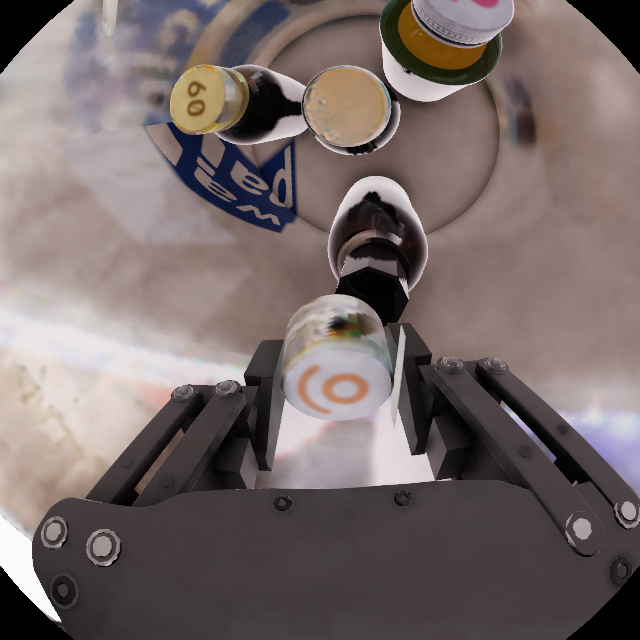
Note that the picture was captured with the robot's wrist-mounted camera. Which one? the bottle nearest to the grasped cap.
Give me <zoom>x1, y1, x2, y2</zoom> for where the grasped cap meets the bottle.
<zoom>260, 240, 460, 440</zoom>
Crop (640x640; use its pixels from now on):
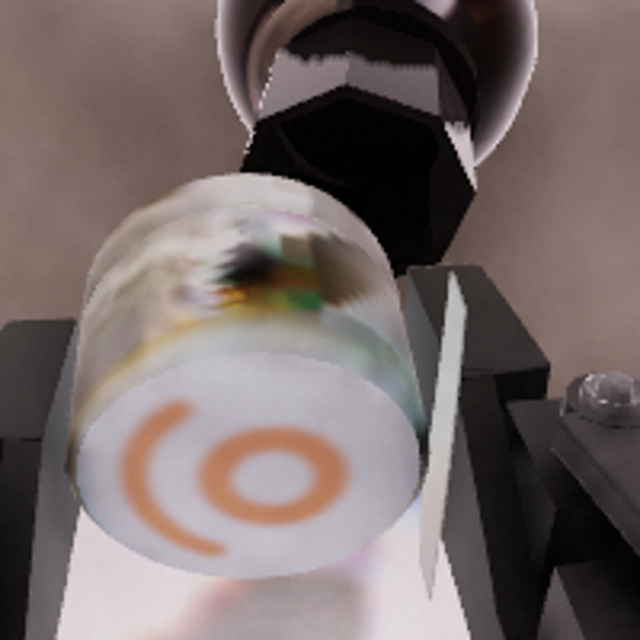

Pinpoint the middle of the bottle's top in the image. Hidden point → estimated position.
(352, 194)

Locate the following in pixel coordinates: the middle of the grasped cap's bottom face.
(241, 317)

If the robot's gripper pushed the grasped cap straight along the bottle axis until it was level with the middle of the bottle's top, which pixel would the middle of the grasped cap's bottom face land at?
(264, 221)

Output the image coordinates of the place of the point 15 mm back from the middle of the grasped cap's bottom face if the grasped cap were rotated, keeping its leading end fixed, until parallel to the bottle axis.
(213, 433)

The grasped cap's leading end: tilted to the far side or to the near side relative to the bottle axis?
Far side

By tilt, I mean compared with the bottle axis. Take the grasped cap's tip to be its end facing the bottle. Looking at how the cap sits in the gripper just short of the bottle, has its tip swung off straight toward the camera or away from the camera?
Its tip has swung 5° away from the camera.

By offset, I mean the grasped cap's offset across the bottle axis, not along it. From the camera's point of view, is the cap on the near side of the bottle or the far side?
The far side.

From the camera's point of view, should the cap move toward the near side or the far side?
Toward the near side.

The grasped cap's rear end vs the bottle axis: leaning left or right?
Right

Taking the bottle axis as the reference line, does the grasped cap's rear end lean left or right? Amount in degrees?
Right, 10°

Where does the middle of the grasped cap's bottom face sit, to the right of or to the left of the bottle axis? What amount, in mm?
Left, 9.0 mm

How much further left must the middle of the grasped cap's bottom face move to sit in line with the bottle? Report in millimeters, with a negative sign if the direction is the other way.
-9.0
